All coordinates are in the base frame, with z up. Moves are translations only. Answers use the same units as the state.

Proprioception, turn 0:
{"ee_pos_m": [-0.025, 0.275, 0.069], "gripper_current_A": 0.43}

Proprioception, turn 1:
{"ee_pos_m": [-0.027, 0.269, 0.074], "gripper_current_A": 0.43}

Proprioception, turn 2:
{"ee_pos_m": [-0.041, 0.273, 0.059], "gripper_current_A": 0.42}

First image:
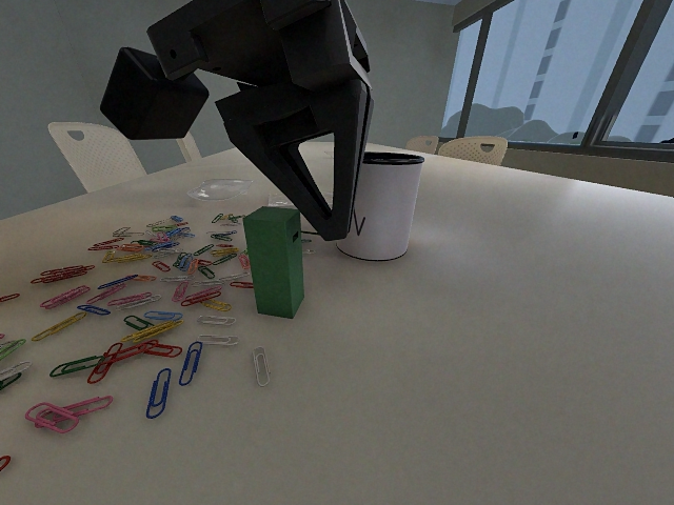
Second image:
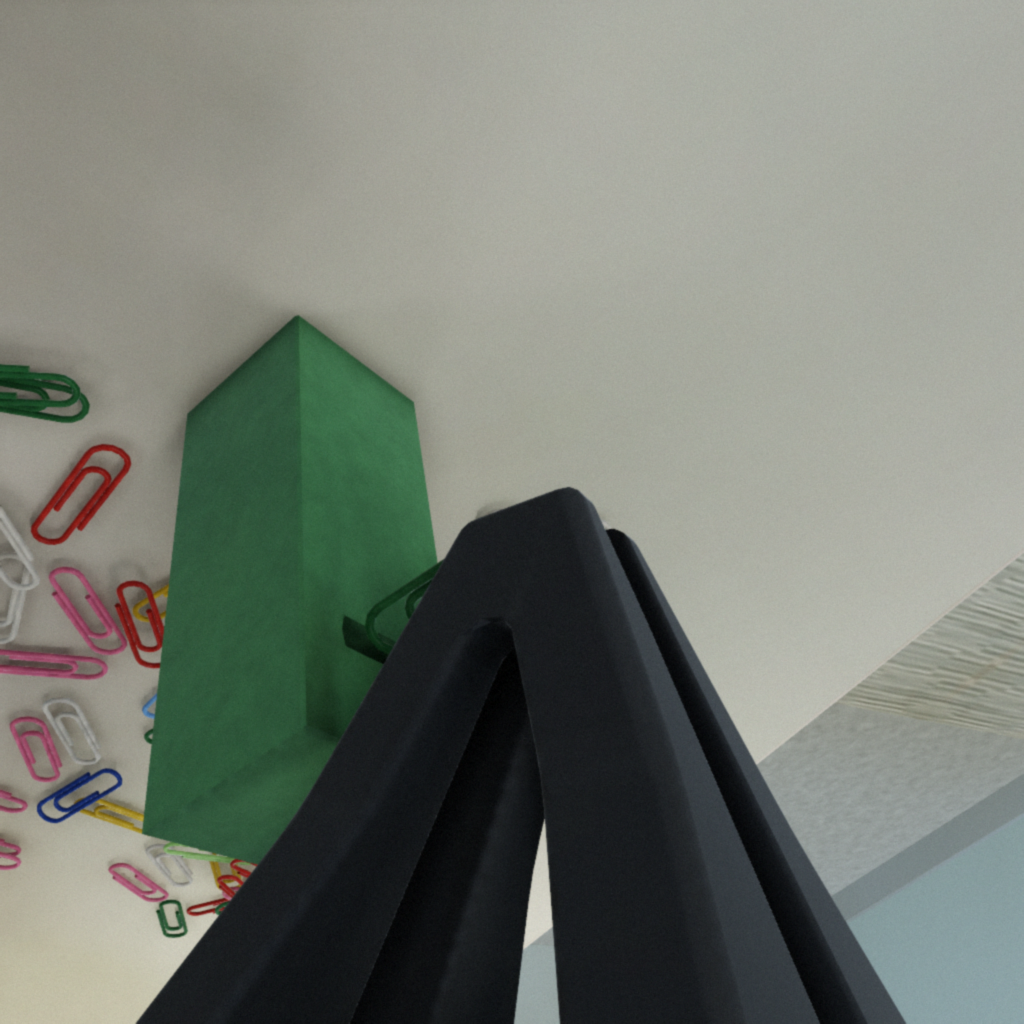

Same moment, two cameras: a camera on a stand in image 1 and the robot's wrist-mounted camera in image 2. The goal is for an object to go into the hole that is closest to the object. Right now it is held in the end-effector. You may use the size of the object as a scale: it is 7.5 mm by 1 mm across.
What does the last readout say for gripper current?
0.42 A
